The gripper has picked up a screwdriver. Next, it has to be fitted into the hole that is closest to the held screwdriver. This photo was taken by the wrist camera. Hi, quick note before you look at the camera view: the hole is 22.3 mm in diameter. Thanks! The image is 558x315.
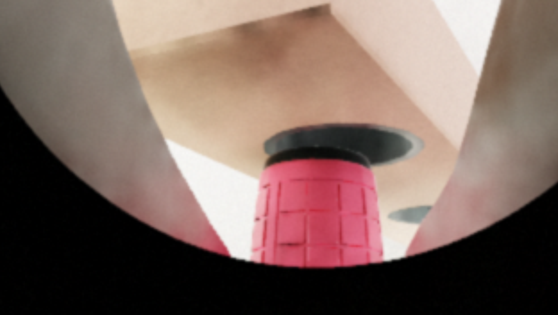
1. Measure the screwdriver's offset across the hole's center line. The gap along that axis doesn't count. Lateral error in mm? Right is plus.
-4.2 mm

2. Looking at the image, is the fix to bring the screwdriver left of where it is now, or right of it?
The fix is to bring it right.

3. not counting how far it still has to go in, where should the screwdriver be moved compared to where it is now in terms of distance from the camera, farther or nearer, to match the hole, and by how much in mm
nearer, 3.0 mm
